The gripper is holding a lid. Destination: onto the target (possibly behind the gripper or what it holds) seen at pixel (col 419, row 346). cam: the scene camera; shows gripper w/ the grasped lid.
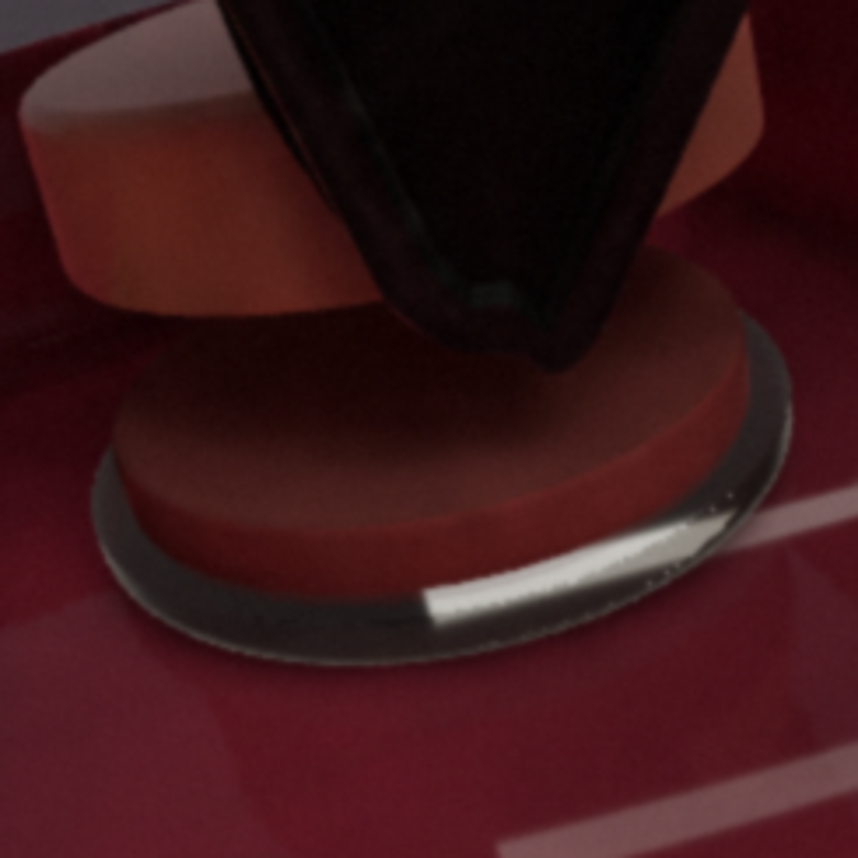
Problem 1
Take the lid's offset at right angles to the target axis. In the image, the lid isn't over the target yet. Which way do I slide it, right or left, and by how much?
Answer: Left, 2.0 mm
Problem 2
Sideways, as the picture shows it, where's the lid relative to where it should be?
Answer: Too far right
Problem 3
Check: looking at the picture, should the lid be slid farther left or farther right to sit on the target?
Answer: Farther left
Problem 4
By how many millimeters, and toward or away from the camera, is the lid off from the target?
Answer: 9.8 mm away from the camera.
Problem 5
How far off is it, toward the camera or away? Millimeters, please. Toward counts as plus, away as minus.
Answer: -9.8 mm
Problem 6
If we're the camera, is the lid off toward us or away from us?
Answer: away from us
